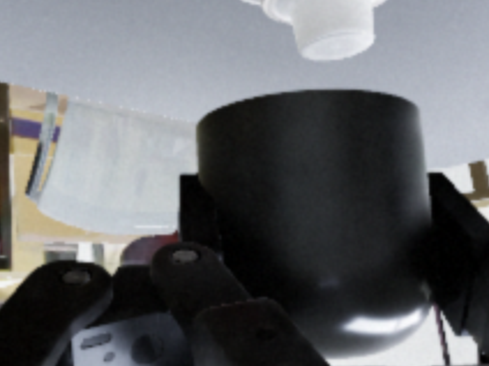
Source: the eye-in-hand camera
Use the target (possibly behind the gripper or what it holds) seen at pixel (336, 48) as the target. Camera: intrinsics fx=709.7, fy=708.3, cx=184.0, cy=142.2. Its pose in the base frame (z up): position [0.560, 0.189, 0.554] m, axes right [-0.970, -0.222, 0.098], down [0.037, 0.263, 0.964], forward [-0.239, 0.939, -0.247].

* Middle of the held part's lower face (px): (305, 124)
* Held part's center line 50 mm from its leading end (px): (320, 344)
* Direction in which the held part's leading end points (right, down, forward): [-0.02, -0.97, 0.26]
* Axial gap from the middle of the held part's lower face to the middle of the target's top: 16.6 mm
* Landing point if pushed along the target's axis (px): (296, 59)
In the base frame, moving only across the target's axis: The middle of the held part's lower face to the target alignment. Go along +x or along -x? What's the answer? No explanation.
-x
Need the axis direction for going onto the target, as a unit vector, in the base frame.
[0.00, 0.00, -1.00]
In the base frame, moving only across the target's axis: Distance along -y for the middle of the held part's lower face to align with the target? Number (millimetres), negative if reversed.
6.8
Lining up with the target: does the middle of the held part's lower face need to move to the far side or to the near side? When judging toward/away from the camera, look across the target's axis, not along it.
Near side
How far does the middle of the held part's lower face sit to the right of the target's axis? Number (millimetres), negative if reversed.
-9.7
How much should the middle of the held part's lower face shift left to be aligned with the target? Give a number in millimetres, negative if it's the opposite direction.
-9.7
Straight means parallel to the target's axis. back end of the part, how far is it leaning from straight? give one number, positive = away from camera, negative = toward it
-2°
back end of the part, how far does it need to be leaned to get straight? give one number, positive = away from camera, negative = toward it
+2°
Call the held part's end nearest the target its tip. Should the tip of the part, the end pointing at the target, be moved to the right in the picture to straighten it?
No
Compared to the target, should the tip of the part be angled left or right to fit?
Left.
